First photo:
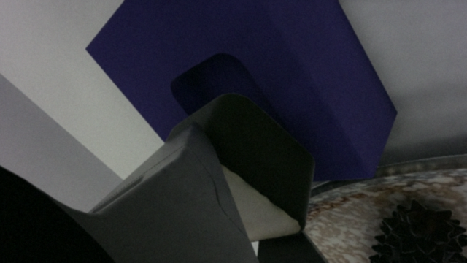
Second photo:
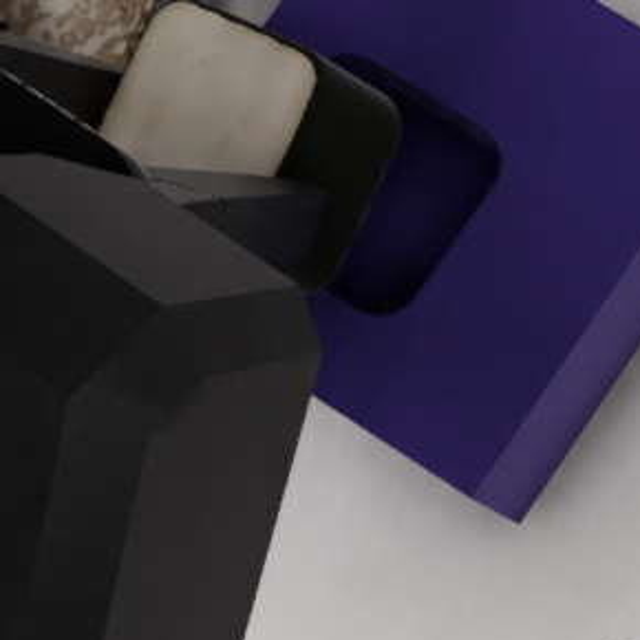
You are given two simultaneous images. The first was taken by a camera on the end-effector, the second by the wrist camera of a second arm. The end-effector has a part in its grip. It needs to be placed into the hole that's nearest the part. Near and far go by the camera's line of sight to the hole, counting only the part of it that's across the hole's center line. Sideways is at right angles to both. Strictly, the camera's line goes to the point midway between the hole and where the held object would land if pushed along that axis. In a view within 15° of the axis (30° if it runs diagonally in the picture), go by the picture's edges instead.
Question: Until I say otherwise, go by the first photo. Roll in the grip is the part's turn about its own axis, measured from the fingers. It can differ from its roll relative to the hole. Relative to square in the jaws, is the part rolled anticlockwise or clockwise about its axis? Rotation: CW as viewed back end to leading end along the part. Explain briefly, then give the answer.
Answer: Across its leading end, its midline runs from (195, 110) to (280, 179)
Square in the fingers, that would run from (199, 107) to (276, 180)
So it's rolled about 6° anticlockwise
Answer: Anticlockwise
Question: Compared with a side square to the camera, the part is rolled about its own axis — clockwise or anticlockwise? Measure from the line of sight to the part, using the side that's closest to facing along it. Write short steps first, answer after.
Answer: Across its leading end, its midline runs from (195, 110) to (280, 179)
Square to the camera, that would run from (184, 127) to (297, 167)
So it's rolled about 31° clockwise
Answer: Clockwise
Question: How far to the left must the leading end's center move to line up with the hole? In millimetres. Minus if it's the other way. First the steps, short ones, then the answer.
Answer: Leading end at (240, 147), hole at (228, 115)
Gap along the axis ≈ 9.1 mm
Pushed straight in, it lands at (253, 130)
Its miss has a component of 29.0 px to the right
Scale that way ≈ 2.77 px/mm
Offset = 29.0 / 2.77 = 10.5 mm
Answer: 10.5
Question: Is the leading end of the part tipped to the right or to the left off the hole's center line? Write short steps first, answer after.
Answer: Leading end at (240, 147)
10 mm back along its center line: (232, 170)
If it were straight, that would be at (225, 167)
The difference has a component of 7.6 px to the right
At about 3.1 px/mm, that's 7.6 / 3.1 = 2.5 mm
Its back end leans asin(2.5 / 10) = 14° that way, so its leading end points to the left
Answer: Left
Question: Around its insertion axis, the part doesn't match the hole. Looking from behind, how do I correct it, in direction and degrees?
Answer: Clockwise by 5°
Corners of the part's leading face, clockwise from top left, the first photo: (164, 131), (235, 82), (326, 164), (244, 191)
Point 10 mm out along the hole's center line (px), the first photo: (213, 133)
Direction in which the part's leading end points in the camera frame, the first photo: [0.28, -0.73, 0.63]
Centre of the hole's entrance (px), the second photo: (363, 182)
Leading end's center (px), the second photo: (287, 170)
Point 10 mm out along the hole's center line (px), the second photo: (344, 162)
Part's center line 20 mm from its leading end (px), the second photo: (212, 134)
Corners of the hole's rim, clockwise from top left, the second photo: (336, 37), (518, 148), (391, 331), (209, 215)
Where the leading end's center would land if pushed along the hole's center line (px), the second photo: (306, 188)
